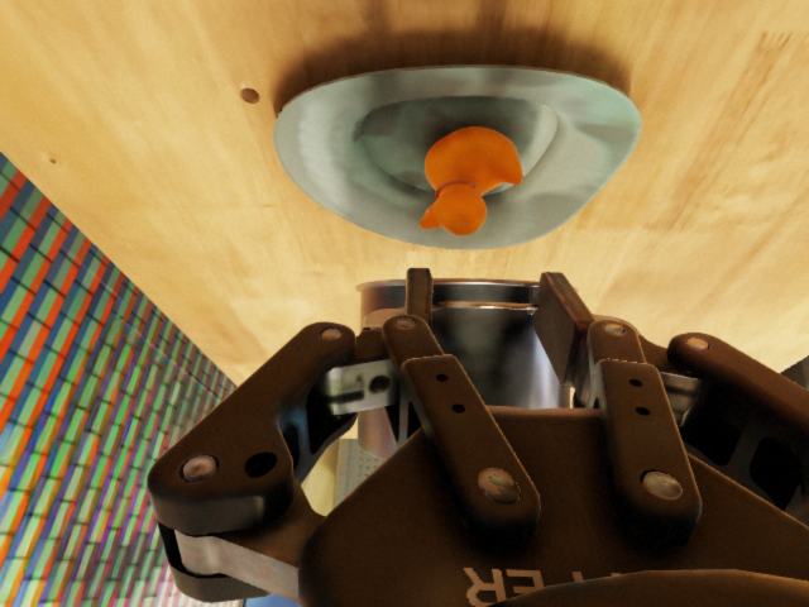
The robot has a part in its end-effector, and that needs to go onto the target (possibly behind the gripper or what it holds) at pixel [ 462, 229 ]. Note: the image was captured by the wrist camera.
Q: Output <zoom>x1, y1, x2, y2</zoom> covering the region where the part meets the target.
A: <zoom>330, 120, 630, 420</zoom>
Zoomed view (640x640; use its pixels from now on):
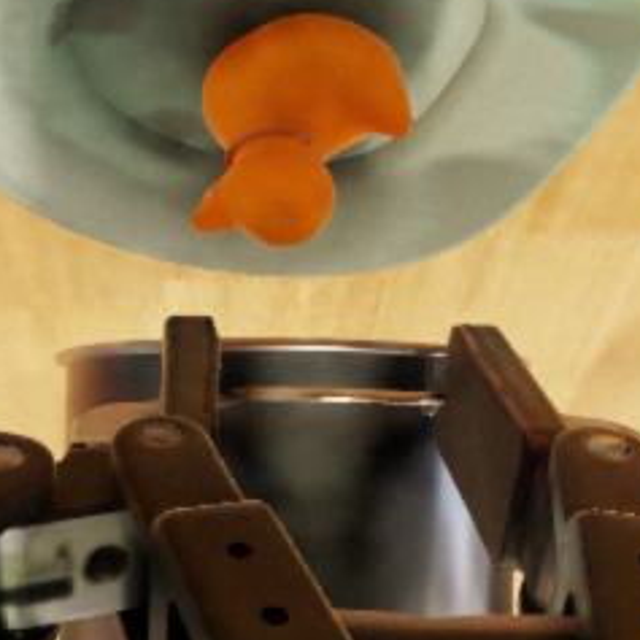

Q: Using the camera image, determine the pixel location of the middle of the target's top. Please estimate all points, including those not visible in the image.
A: [283, 232]

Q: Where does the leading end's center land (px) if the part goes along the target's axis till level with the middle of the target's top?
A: [283, 233]

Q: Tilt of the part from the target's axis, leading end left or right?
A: right

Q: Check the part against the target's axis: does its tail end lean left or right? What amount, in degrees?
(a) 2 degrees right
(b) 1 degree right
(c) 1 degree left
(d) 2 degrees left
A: d

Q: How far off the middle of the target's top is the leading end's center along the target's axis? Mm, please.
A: 32.5 mm

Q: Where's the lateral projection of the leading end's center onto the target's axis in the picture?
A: [285, 358]

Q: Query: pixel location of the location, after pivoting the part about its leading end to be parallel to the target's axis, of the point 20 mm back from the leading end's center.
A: [287, 446]

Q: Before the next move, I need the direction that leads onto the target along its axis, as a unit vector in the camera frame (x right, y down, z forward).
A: [0.04, -0.87, 0.48]

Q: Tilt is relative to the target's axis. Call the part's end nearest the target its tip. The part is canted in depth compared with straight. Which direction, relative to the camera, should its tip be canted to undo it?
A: Away from the camera

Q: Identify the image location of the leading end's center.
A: [286, 359]
